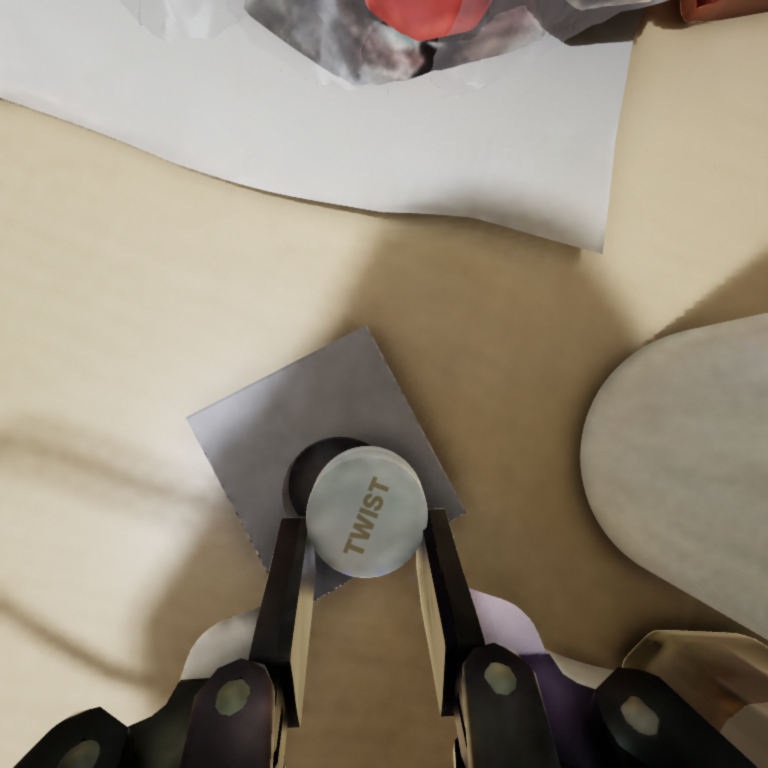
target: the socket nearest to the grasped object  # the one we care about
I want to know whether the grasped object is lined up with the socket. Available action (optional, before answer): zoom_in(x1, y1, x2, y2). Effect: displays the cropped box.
zoom_in(190, 360, 520, 690)
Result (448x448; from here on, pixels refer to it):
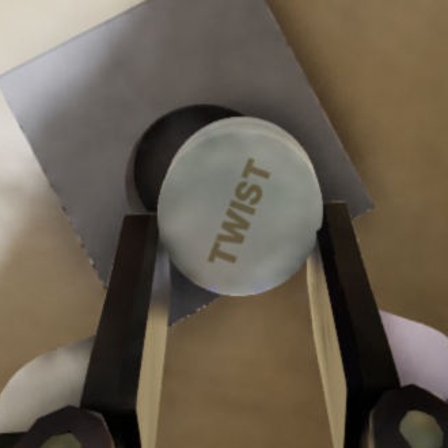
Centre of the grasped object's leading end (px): (241, 189)
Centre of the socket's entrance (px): (202, 178)
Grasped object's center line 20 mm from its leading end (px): (239, 212)
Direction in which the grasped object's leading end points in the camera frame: [-0.03, 0.09, 1.00]
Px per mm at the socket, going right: 4.5

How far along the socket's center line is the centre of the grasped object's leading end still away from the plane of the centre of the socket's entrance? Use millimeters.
Unclear from nearly end-on: probably 0 to 13 mm. A side view would settle it.
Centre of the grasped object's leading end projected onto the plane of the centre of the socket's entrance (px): (240, 187)

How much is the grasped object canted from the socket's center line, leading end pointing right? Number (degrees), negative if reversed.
3

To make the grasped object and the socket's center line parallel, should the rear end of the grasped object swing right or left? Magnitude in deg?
Right, 3°

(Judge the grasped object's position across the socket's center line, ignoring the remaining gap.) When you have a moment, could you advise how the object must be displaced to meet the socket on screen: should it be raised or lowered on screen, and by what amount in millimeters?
Raised, 2.0 mm

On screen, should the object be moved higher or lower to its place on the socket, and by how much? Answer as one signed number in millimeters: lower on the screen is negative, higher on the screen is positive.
+2.0 mm
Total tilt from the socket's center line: 4°
